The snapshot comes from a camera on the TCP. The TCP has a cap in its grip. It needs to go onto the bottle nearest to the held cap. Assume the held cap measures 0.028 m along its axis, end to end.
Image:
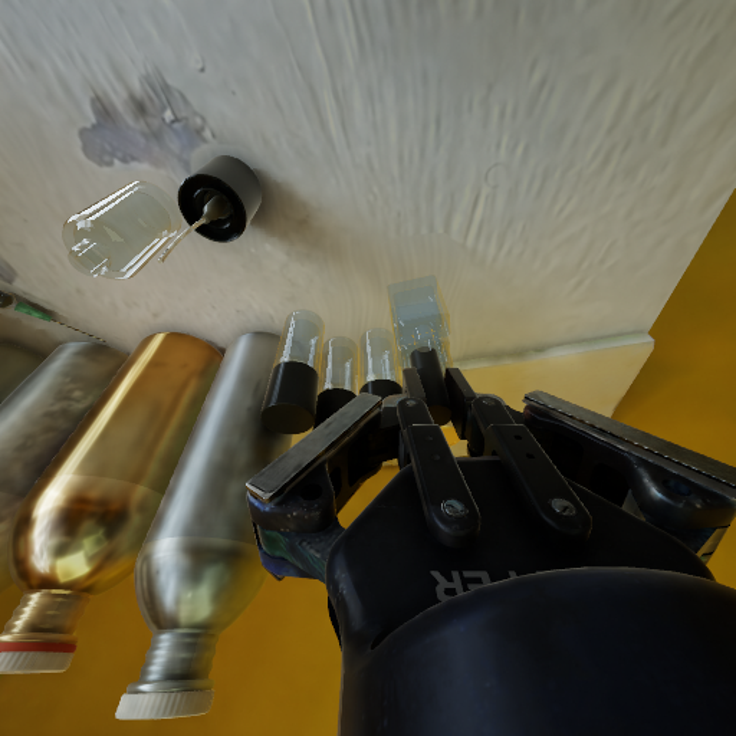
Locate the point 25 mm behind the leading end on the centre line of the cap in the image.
(433, 413)
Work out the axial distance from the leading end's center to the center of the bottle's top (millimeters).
22 mm
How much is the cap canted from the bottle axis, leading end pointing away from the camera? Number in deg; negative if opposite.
2
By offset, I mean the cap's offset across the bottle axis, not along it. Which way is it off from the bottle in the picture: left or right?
Left
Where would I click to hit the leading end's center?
(426, 378)
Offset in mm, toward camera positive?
-6 mm
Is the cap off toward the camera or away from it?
away
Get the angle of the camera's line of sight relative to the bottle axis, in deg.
43°
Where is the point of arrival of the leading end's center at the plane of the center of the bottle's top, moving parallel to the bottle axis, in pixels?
(421, 353)
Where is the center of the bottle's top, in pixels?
(425, 344)
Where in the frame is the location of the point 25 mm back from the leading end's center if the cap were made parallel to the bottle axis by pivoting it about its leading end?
(434, 414)
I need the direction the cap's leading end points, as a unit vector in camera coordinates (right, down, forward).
[-0.01, -0.69, 0.72]
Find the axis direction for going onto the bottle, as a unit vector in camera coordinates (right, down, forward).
[-0.03, -0.71, 0.70]
